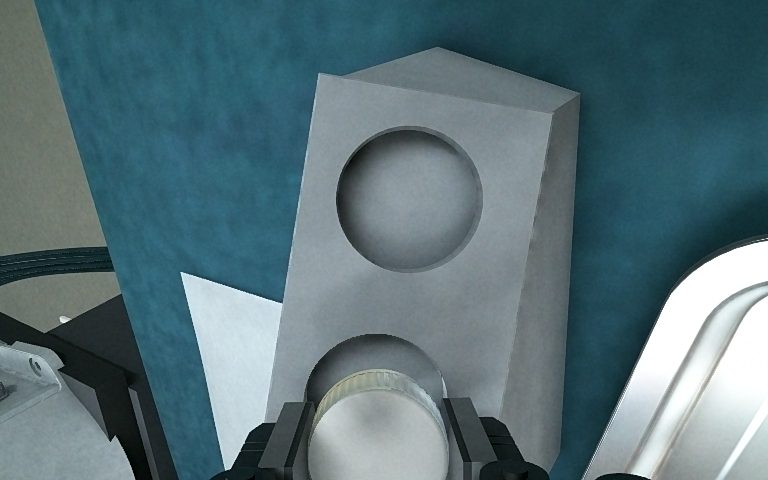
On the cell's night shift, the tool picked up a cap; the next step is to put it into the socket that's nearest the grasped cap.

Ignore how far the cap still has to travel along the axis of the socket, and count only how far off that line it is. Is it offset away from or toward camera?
Away
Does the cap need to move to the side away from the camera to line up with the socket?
No
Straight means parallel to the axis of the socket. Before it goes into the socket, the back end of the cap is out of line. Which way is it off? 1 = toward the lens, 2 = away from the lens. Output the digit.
1
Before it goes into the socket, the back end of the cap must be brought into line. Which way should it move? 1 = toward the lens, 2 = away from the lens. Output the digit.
2
